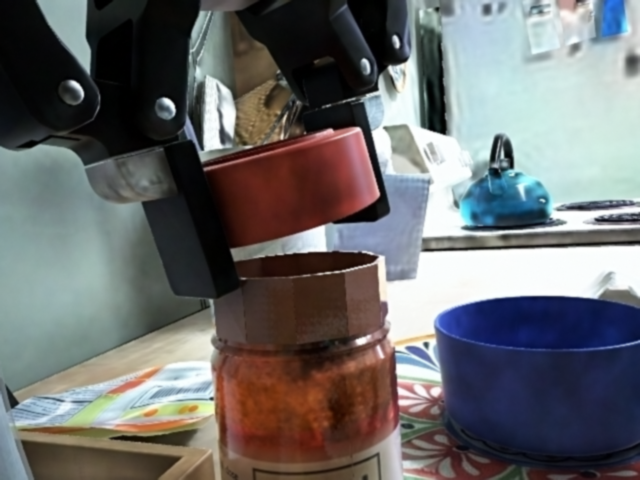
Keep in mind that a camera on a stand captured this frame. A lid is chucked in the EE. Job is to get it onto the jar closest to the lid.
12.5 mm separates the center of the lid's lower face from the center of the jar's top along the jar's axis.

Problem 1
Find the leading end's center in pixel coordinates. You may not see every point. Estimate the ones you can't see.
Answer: (282, 218)
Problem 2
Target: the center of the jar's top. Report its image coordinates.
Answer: (296, 262)
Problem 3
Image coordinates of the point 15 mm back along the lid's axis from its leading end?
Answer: (268, 166)
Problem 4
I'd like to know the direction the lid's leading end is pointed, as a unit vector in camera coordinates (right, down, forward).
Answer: [0.25, 0.95, 0.21]
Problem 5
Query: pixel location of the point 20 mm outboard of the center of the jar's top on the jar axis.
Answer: (290, 191)
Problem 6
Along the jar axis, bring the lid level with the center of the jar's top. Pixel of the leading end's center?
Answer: (286, 262)
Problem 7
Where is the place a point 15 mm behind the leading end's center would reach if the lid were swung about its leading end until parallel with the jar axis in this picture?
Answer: (277, 165)
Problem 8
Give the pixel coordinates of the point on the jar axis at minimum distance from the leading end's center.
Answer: (292, 218)
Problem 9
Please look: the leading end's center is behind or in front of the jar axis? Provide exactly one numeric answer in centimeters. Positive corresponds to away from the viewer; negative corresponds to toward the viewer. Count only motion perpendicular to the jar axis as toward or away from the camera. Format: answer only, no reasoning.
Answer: 0.17
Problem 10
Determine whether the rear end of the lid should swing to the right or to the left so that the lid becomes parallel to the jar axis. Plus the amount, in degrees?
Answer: 10° right
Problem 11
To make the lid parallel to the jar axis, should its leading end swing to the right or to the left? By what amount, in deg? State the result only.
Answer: 10° left
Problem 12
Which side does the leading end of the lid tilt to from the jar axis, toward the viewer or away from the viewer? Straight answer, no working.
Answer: Away
